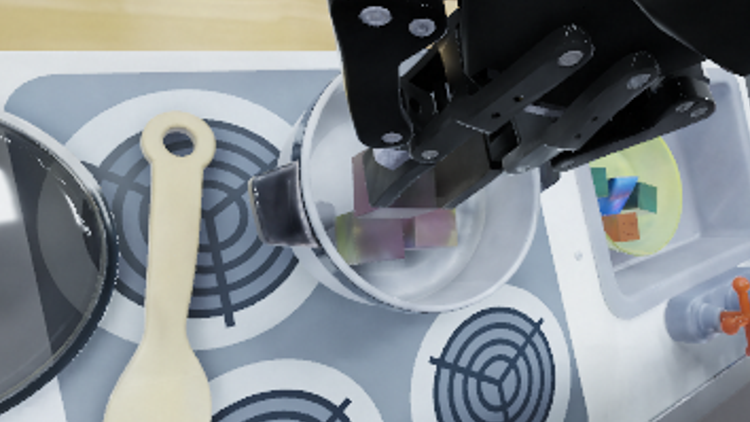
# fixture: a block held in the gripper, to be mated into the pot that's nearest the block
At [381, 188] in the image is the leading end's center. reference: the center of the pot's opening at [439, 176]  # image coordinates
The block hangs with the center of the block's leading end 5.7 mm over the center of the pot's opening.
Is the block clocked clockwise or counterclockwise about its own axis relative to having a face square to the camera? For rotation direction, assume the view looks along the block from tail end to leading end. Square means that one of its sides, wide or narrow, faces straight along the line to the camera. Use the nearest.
clockwise
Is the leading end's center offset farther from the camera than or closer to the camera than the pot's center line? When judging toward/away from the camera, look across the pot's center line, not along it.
closer
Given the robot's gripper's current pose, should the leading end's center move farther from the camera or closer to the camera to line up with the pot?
farther
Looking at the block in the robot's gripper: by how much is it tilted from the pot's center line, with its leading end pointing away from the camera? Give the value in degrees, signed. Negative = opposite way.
-2
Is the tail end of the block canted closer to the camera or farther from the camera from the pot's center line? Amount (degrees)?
2° farther
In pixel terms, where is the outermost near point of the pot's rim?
[320, 219]
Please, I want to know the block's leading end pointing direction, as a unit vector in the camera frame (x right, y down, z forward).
[-0.62, 0.17, 0.77]
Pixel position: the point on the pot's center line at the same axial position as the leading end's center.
[445, 174]
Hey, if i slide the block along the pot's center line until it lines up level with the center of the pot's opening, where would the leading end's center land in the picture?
[376, 190]
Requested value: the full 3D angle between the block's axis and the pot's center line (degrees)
2
